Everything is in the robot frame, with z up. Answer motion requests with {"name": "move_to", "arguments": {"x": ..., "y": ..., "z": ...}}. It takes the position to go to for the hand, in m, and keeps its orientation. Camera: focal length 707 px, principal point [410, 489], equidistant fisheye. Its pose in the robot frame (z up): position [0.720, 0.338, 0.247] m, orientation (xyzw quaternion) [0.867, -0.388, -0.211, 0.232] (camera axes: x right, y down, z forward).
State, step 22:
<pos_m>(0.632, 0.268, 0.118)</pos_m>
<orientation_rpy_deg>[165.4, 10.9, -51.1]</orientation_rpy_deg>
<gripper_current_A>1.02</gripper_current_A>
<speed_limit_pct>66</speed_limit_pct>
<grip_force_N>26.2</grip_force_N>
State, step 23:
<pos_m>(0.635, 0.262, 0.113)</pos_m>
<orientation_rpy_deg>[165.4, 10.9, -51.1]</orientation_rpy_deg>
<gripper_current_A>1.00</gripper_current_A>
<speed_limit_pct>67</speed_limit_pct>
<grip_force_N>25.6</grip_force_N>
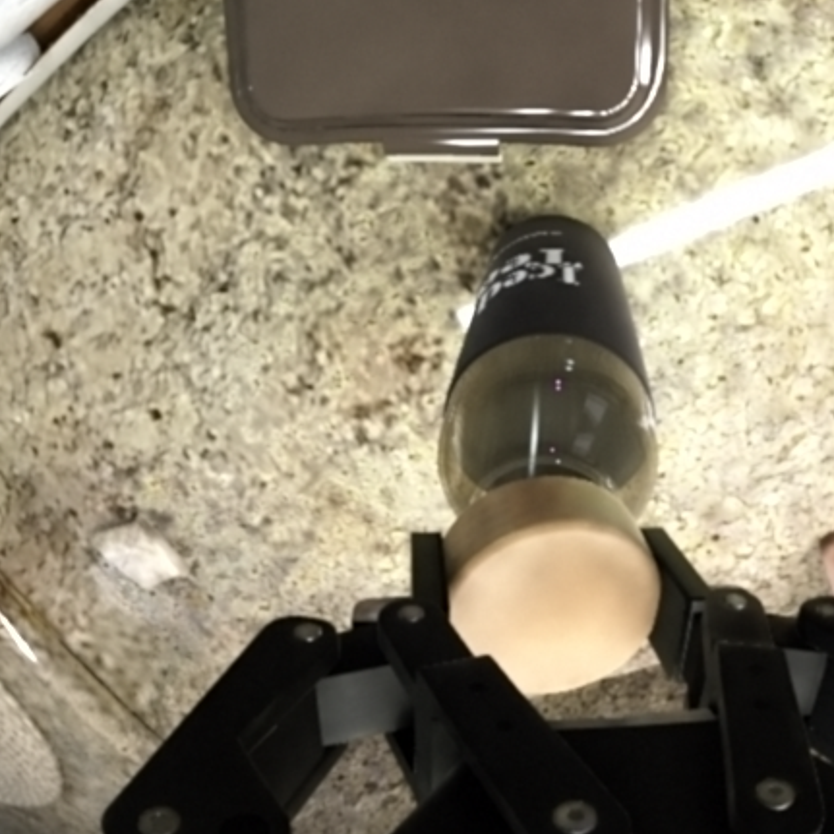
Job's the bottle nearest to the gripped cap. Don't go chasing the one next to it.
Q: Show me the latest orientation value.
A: [165.4, 10.9, -51.1]
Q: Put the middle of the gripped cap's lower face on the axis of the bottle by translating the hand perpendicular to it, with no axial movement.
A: {"name": "move_to", "arguments": {"x": 0.634, "y": 0.260, "z": 0.113}}
